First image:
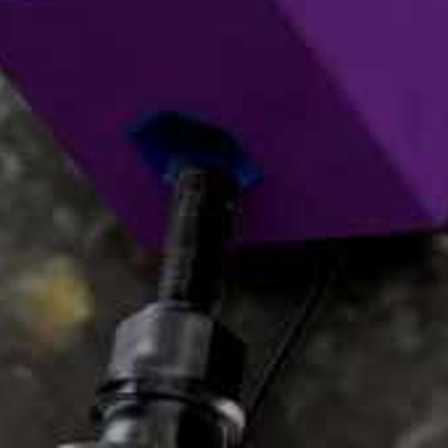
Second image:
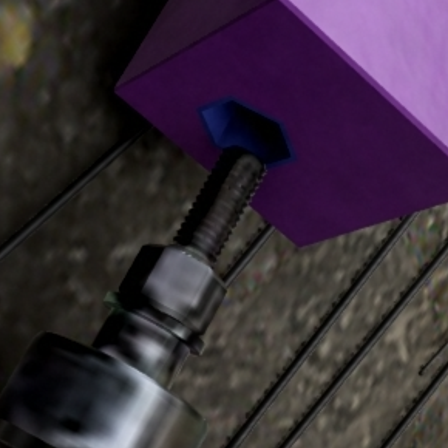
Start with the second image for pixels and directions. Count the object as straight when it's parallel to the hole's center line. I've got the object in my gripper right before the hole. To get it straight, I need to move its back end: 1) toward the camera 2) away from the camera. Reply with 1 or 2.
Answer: 1
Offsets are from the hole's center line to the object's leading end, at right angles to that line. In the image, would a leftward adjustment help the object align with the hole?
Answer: Yes
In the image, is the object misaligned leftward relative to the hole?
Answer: No
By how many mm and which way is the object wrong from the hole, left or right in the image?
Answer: 1.7 mm right
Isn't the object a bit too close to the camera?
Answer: No
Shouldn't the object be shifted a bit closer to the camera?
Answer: Yes
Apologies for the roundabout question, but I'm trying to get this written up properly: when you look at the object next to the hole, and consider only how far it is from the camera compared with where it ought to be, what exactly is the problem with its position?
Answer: It's too far from the camera
